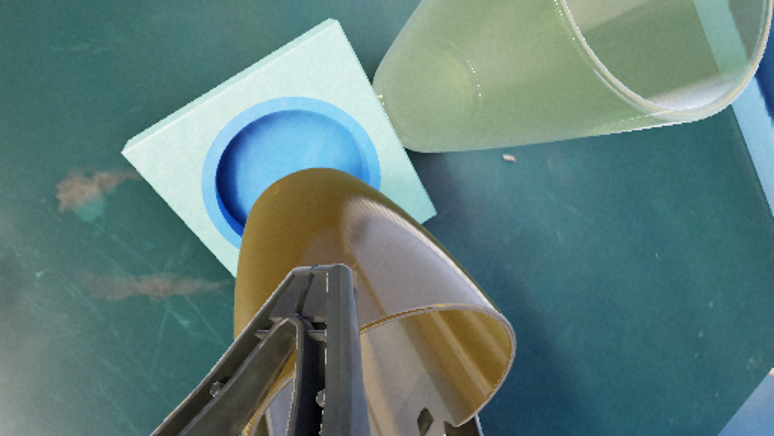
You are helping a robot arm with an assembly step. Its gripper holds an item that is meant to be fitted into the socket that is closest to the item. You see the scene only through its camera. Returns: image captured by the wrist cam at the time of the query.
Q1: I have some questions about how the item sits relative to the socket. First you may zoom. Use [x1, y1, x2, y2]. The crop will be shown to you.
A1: [100, 0, 520, 420]
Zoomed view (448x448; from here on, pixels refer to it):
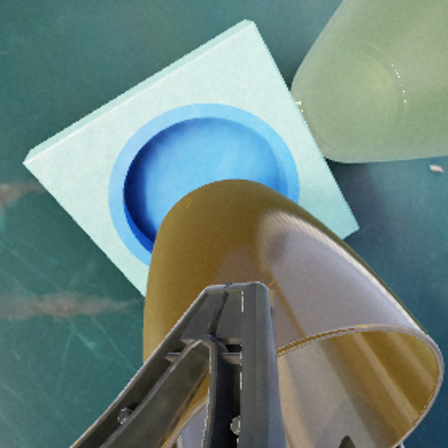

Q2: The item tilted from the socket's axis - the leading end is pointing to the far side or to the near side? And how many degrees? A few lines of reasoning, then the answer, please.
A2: If it were straight, the item would be seen about 27° from end-on
It's seen about 40° from end-on
Its back end leans 40 - 27 = 13° to the far side, so its leading end points to the near side
Answer: 13 degrees to the near side

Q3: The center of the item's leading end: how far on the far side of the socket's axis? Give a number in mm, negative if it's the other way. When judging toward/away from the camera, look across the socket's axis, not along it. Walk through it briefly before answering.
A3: Leading end at (225, 235), socket at (209, 199)
Gap along the axis ≈ 10.1 mm
Pushed straight in, it lands at (220, 224)
Its miss has a component of 27.4 px to the far side
Scale that way ≈ 2.52 px/mm
Offset = 27.4 / 2.52 = 10.9 mm
Answer: 10.9

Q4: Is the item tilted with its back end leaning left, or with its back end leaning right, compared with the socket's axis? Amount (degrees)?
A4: 1 degree right
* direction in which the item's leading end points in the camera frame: [-0.38, -0.59, 0.71]
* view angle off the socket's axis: 23 degrees
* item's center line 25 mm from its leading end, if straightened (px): (239, 270)
